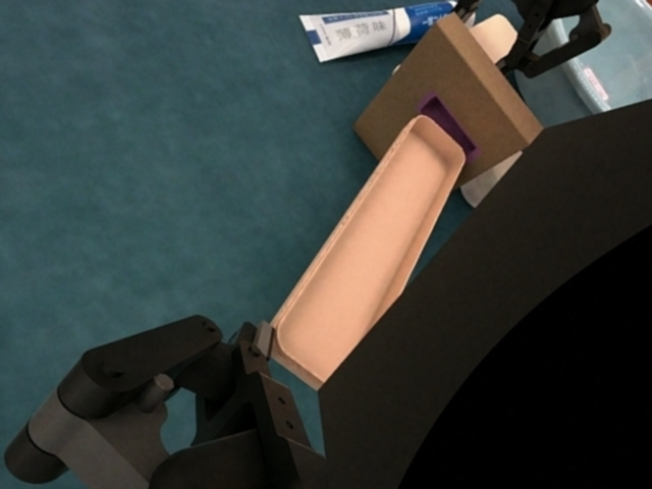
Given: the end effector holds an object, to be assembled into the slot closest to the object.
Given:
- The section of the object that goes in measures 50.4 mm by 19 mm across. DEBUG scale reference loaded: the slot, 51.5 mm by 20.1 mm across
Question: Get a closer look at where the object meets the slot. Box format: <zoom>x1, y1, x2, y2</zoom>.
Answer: <zoom>180, 10, 540, 370</zoom>
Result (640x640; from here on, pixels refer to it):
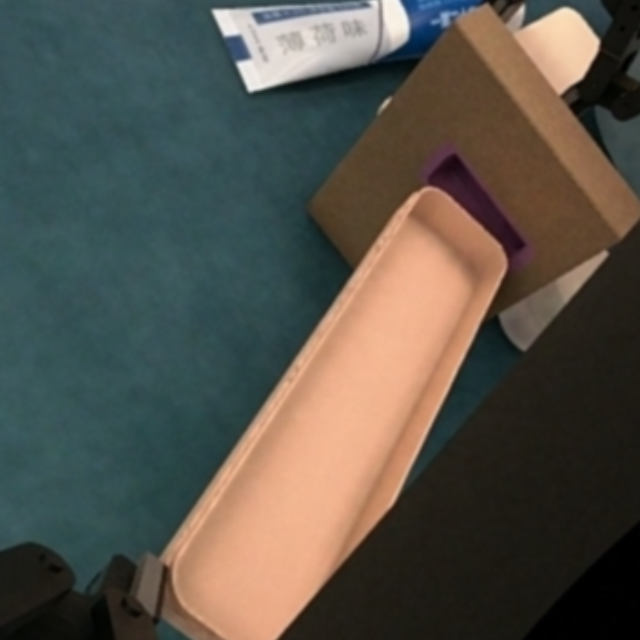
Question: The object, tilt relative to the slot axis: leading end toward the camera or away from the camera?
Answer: away
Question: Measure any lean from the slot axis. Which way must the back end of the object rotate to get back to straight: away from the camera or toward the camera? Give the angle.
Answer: Away from the camera, 6°
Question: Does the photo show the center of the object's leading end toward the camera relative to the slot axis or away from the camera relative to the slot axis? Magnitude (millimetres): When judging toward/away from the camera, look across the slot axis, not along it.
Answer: away, 2.2 mm
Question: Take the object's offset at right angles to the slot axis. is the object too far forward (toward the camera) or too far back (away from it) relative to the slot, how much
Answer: too far back, 2.2 mm
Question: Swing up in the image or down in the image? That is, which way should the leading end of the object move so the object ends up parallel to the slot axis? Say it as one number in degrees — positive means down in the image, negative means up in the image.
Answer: +14
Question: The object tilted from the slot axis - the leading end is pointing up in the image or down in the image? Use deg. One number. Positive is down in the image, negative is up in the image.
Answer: -14
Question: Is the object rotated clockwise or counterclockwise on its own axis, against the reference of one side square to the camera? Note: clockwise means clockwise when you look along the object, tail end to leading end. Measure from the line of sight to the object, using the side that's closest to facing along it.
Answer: clockwise
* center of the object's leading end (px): (457, 228)
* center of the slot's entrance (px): (475, 212)
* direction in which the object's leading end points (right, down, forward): [0.48, -0.70, 0.53]
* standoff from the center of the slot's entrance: 11.8 mm
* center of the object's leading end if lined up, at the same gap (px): (460, 224)
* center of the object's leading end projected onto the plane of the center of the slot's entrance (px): (473, 216)
